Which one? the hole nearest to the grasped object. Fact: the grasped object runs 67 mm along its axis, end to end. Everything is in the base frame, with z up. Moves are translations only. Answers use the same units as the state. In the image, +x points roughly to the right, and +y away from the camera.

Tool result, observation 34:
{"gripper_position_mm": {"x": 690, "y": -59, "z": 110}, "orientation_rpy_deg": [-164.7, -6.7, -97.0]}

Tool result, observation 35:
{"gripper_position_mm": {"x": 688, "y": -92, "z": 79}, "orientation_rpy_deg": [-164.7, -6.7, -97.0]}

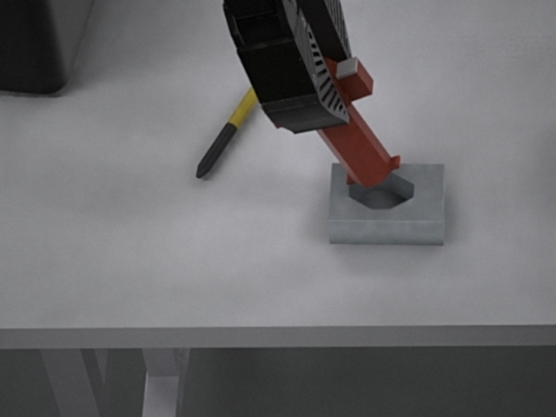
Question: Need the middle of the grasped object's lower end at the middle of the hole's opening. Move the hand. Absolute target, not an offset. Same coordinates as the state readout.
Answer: {"x": 690, "y": -95, "z": 68}

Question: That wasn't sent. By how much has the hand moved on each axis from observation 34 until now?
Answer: {"x": -2, "y": -33, "z": -31}

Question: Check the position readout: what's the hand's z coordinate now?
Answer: 79

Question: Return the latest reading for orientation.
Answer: [-164.7, -6.7, -97.0]
